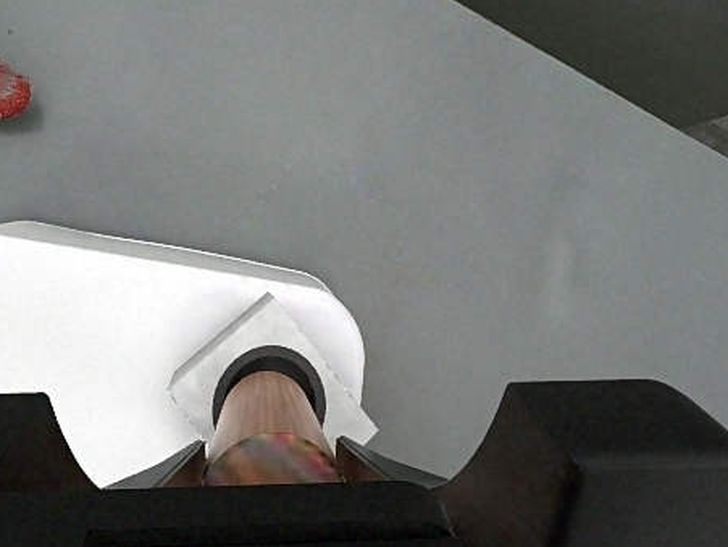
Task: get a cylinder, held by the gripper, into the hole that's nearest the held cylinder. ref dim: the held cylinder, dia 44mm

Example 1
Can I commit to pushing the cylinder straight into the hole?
No. Tilt the cylinder's rear end 3 degrees right and 6 degrees farther from the camera, pivoting on its leading end. Move the cylinder 4 mm right and 5 mm closer to the camera. Then guide it straight in.
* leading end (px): (266, 421)
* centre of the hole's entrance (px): (270, 406)
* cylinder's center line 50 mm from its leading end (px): (269, 461)
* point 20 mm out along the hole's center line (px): (274, 422)
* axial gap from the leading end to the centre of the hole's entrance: 3 mm
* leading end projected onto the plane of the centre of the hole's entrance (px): (265, 418)
